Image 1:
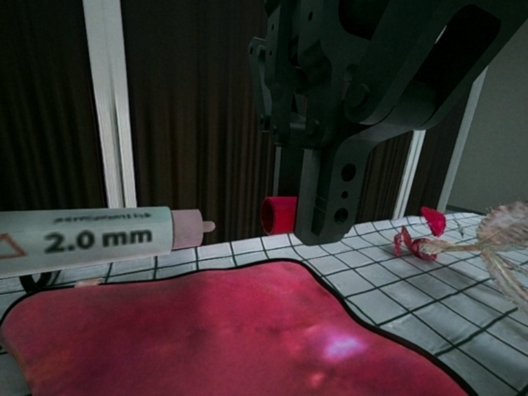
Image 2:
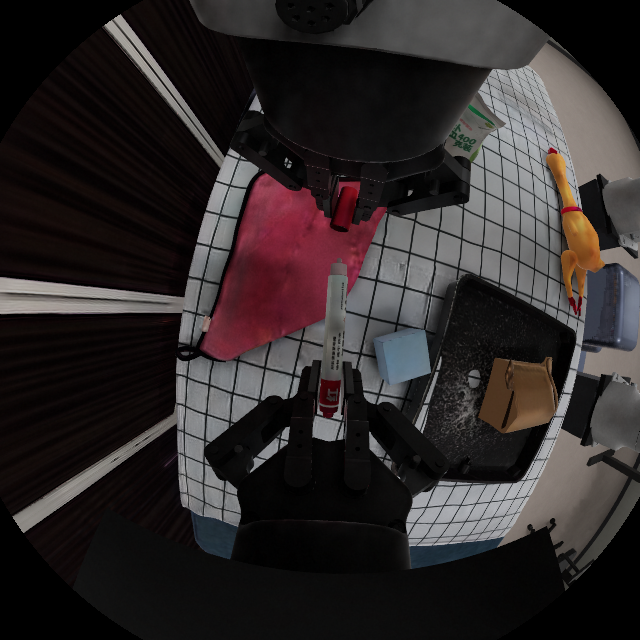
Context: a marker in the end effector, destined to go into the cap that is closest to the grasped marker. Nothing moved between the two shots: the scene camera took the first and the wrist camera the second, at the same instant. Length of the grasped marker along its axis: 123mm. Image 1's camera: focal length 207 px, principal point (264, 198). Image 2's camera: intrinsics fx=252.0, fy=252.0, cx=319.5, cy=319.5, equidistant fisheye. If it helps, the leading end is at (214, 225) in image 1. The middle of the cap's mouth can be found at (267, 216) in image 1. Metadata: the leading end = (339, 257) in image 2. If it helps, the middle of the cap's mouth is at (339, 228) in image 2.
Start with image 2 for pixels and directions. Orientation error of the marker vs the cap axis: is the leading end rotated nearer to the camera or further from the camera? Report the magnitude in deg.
Further, 4.9°

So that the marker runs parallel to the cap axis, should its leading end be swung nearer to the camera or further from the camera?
Nearer

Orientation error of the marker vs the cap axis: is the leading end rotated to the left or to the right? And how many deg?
Left, 10.6°

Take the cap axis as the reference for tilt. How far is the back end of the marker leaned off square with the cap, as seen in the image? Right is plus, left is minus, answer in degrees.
10.6°

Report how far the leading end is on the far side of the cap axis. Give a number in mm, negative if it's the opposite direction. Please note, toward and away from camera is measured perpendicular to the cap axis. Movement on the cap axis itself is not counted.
-0.3

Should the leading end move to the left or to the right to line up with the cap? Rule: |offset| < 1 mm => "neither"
Left

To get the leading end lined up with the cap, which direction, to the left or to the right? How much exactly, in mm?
Left, 5.7 mm
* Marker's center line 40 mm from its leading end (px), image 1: (64, 239)
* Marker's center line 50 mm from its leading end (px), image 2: (335, 322)
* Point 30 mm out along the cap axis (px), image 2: (329, 264)
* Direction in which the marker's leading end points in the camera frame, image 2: [0.07, -1.00, 0.04]
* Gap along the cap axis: 23.0 mm
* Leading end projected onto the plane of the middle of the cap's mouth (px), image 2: (346, 230)
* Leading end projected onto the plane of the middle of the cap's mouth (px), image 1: (272, 220)

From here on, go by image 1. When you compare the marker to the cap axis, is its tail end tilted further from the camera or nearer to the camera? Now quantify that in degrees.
Nearer, 11.7°

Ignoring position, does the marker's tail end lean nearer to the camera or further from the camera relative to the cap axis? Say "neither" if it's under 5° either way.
Nearer
